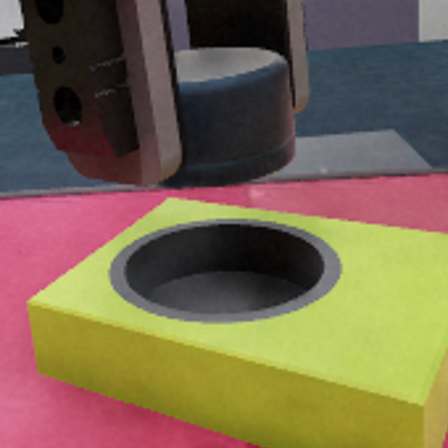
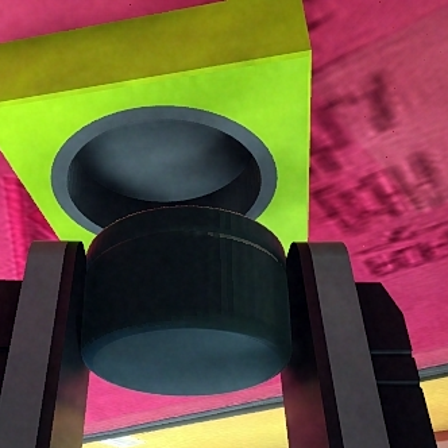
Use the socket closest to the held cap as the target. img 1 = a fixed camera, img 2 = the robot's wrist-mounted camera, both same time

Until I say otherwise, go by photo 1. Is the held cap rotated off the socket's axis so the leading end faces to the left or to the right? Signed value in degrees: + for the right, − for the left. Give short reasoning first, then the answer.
Leading end at (205, 158)
10 mm back along its center line: (201, 105)
If it were straight, that would be at (201, 105)
The difference has a component of 0.6 px to the left
At about 5.66 px/mm, that's 0.6 / 5.66 = 0.1 mm
Its rear end leans asin(0.1 / 10) = 1° that way, so its leading end points to the right
Answer: 1

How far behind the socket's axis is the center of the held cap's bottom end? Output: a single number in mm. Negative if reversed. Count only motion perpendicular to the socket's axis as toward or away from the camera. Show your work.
Photo 1: leading end at (205, 158), socket at (221, 263)
Photo 2: leading end at (185, 263), socket at (163, 189)
Let g be the gap along the axis, d the offset away from photo 1's camera, and s the offset to the right in photo 1
s ≈ -1.4 mm
In photo 1 it looks 19.1 mm out along the axis: 0.9 g + 0.44 d = 19.1
In photo 2 it looks 11.7 mm out along the axis: 0.79 g - 0.39 d + 0.48 s = 11.7
Solving: g = 18.5 mm, d = 5.7 mm
Answer: 5.7
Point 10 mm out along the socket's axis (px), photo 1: (217, 212)
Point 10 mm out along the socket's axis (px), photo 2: (163, 234)
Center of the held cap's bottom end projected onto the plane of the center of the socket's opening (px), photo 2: (183, 173)
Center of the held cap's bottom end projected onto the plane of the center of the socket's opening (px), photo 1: (213, 250)
